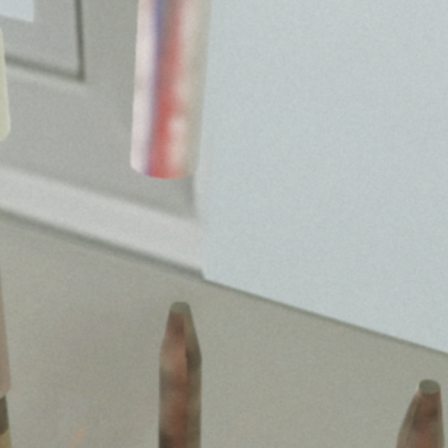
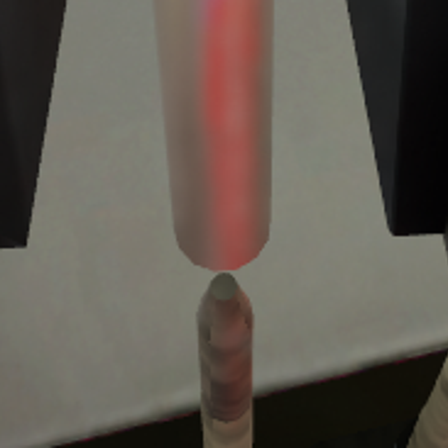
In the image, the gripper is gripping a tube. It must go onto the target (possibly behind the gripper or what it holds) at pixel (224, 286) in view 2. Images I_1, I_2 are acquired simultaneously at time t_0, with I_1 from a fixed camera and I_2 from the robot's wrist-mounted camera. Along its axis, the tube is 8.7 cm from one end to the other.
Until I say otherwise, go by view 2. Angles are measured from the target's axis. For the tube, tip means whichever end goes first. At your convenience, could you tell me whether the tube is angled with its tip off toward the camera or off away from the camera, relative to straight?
Toward
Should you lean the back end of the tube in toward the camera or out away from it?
toward
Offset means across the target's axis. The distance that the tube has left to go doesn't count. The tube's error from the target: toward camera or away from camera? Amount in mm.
Toward camera, 4.7 mm.
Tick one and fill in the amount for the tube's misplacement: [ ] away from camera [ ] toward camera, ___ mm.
Toward camera, 4.7 mm
